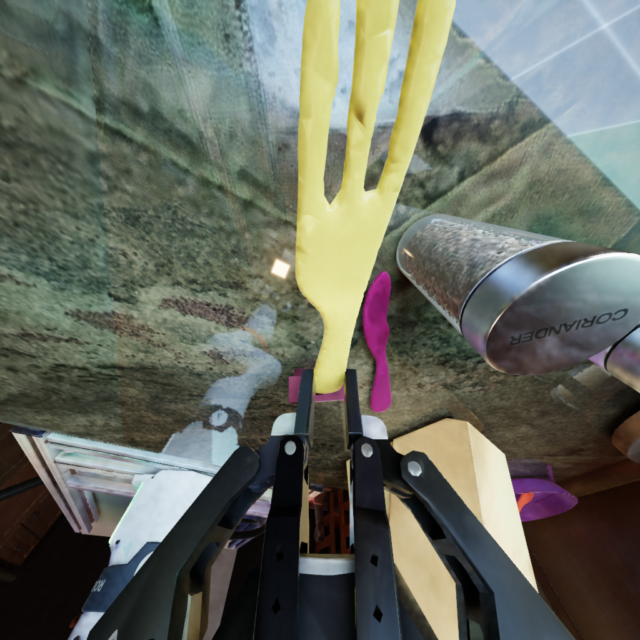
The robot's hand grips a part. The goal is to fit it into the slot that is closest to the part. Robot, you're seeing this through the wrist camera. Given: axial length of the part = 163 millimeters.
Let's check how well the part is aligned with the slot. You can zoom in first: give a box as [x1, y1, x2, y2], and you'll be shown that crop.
[270, 320, 370, 420]
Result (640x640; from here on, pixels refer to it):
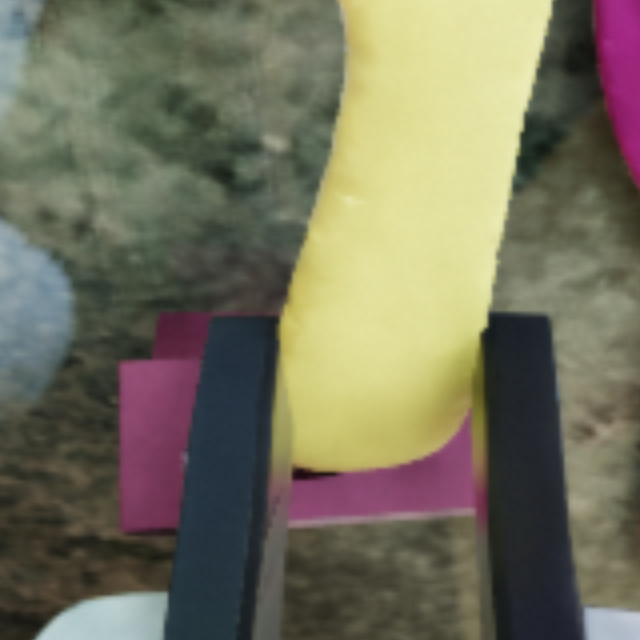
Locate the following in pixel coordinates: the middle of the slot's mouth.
(281, 454)
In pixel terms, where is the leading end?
(355, 461)
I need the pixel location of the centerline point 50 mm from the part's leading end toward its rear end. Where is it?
(376, 285)
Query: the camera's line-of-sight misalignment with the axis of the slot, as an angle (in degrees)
4°
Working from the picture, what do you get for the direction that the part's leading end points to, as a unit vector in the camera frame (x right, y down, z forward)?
[-0.01, 0.60, 0.80]
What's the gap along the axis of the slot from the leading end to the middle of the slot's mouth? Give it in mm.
Can't tell exactly when looking along the axis: about 0 to 5 mm. A side view would help.
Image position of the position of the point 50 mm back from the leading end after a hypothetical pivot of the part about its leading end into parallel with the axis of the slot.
(384, 418)
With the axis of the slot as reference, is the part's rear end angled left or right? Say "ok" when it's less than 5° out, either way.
ok
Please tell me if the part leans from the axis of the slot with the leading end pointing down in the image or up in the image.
Down
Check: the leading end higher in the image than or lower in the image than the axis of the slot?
Lower
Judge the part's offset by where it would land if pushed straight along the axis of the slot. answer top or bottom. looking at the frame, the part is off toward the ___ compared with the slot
bottom
